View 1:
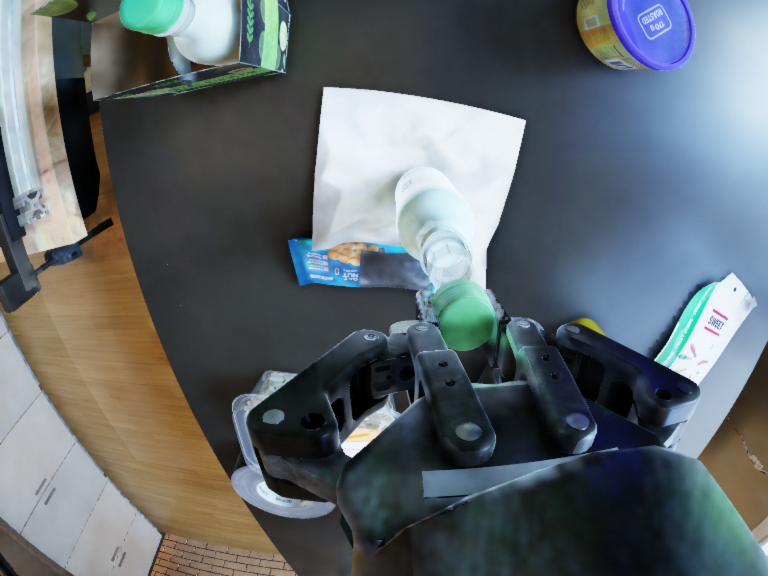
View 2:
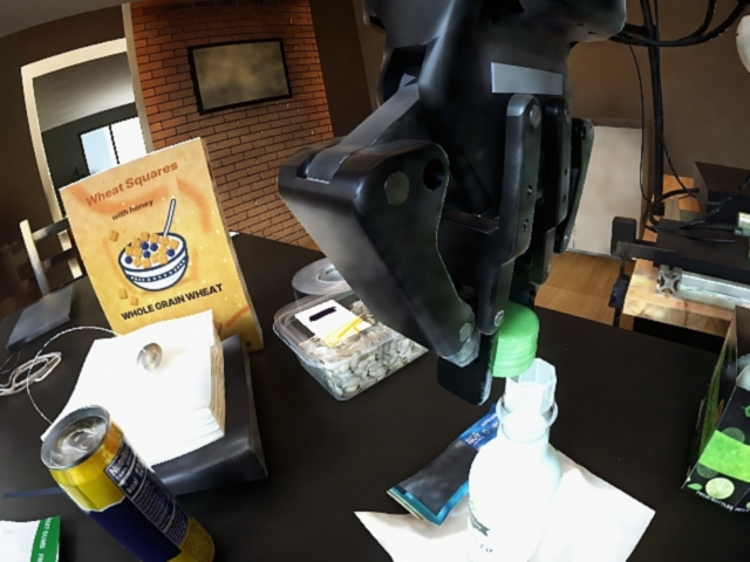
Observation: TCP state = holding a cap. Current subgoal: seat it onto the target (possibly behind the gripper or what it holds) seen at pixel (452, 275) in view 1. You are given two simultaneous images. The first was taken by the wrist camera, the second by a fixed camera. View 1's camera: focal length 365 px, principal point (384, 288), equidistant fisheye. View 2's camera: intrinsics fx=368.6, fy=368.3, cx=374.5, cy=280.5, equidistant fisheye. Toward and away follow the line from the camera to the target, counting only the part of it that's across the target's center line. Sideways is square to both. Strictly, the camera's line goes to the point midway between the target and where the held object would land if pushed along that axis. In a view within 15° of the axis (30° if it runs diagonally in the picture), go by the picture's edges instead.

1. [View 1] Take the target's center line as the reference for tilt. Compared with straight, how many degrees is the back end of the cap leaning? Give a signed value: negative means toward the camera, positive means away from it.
-4°
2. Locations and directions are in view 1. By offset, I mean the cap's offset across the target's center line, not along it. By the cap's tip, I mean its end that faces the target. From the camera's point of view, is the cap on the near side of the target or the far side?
The far side.
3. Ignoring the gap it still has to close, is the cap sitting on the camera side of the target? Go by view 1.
No
